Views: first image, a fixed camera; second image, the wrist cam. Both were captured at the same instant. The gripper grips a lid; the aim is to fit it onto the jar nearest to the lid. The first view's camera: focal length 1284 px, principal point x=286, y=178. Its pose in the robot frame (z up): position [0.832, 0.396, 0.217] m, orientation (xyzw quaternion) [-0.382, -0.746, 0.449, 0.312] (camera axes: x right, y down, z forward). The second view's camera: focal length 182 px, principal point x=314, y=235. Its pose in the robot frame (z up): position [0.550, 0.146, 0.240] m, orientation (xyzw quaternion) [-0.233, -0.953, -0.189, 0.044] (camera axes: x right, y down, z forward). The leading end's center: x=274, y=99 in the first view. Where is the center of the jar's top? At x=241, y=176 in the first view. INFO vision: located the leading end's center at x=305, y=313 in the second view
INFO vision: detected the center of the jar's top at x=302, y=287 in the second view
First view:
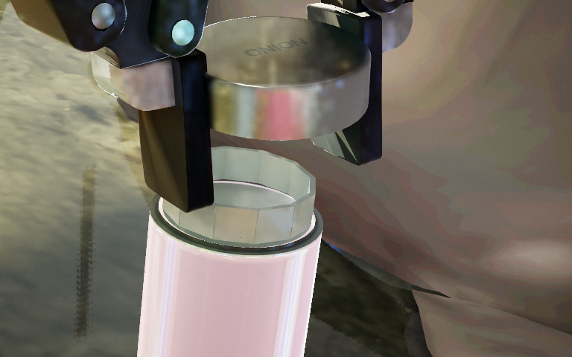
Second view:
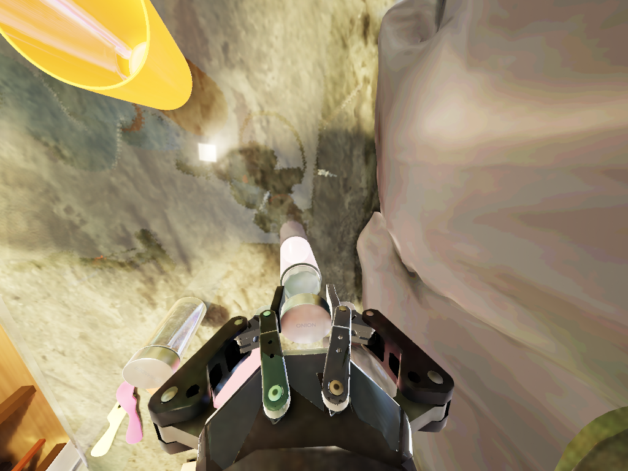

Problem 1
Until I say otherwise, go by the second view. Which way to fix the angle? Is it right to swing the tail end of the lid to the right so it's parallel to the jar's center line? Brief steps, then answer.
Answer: Leading end at x=305, y=313
10 mm back along its center line: x=305, y=322
If it were straight, that would be at x=307, y=322
The difference has a component of 1.4 px to the left
At about 1.22 px/mm, that's 1.4 / 1.22 = 1.1 mm
Its tail end leans asin(1.1 / 10) = 6° that way, so its leading end points to the right
Answer: Yes
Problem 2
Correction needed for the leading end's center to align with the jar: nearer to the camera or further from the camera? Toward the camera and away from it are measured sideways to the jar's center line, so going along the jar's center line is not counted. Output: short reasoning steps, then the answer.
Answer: The second view: leading end at x=305, y=313, jar at x=302, y=287
The first view: leading end at x=274, y=99, jar at x=241, y=176
Let g be the gap along the axis, d the offset away from the second view's camera, and s the offset to the right in the second view
s ≈ -1.4 mm
In the second view it looks 22.0 mm out along the axis: 0.59 g + 0.8 d = 22.0
In the first view it looks 18.6 mm out along the axis: 0.91 g - 0.3 d + 0.27 s = 18.6
Solving: g = 24.1 mm, d = 9.7 mm
Answer: Nearer
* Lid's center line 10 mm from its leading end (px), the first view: x=275, y=59
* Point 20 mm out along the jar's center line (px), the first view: x=250, y=100
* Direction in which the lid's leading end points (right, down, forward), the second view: [-0.05, -0.35, 0.94]
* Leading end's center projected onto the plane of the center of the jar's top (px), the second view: x=302, y=295
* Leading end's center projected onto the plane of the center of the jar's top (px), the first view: x=262, y=193
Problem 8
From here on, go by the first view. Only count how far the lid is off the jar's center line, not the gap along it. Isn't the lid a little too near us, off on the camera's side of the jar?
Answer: Yes
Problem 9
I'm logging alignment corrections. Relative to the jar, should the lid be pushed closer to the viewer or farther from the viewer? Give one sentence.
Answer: It should be pushed farther from the viewer.
